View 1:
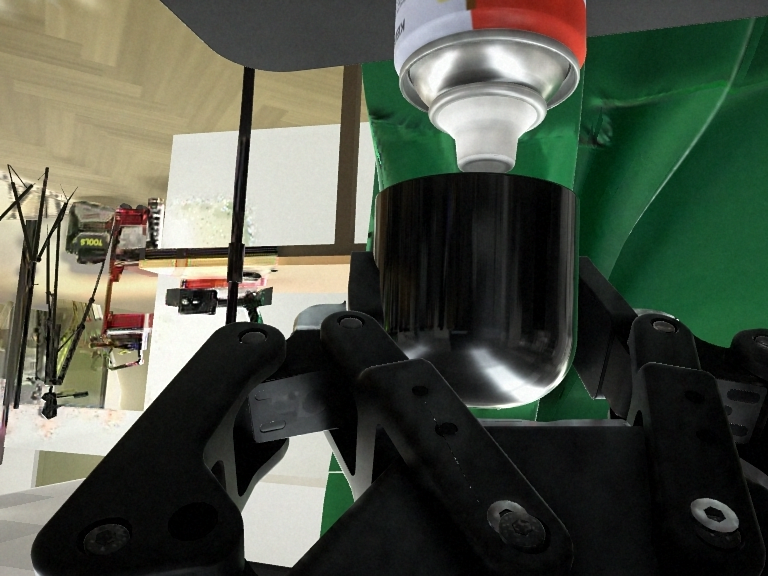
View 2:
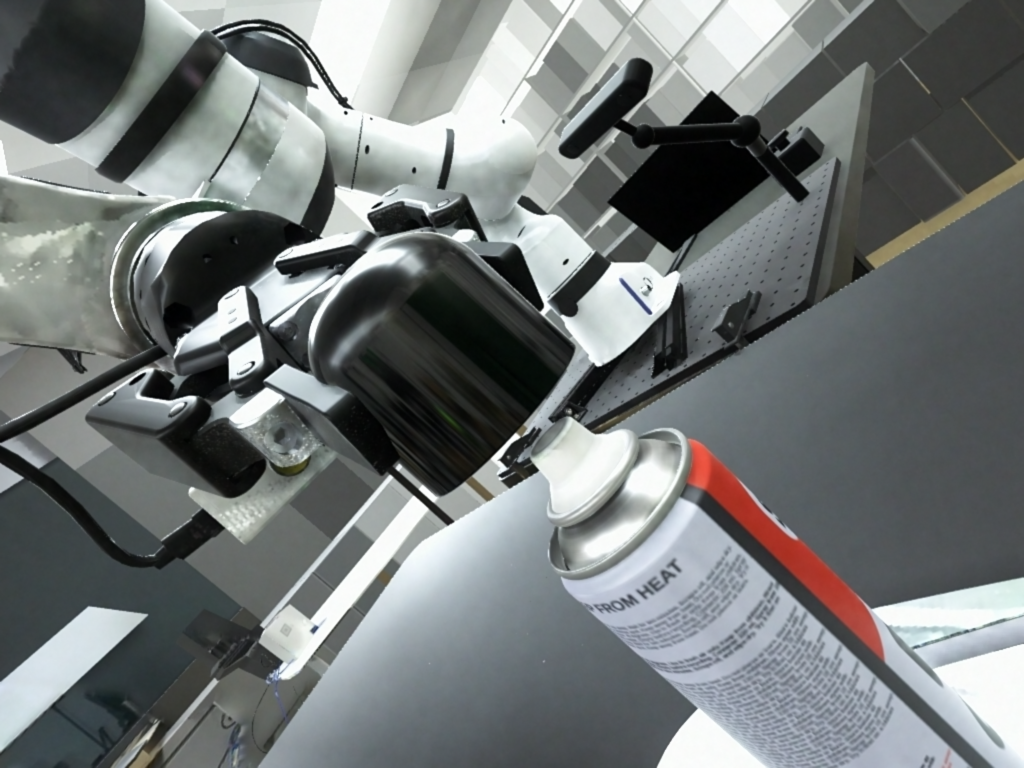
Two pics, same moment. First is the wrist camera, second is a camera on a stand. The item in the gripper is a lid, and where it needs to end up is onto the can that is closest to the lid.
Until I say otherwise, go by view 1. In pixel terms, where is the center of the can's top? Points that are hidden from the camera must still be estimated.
(485, 168)

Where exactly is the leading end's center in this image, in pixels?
(475, 204)

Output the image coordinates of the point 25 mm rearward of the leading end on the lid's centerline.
(472, 297)

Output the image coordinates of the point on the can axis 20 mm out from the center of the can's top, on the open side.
(484, 239)

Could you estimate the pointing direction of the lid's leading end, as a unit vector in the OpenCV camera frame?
[0.05, -0.99, 0.15]

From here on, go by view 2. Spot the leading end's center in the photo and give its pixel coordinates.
(504, 418)

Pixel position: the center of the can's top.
(548, 436)

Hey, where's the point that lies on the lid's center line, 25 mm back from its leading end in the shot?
(434, 354)

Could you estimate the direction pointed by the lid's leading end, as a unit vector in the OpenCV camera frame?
[0.73, 0.68, 0.11]

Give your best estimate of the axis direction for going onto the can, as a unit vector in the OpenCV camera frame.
[0.72, 0.68, 0.11]

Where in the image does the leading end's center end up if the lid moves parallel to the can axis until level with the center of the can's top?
(536, 447)

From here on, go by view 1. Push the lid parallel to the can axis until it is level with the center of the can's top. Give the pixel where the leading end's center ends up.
(475, 163)

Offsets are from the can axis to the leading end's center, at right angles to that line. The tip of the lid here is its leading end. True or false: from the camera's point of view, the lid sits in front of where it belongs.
True

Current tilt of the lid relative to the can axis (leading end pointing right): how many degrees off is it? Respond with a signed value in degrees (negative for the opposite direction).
0

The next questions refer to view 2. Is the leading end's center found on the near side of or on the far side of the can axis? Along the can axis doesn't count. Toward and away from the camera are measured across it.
far side

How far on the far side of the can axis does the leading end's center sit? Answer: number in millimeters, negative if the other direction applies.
1.6
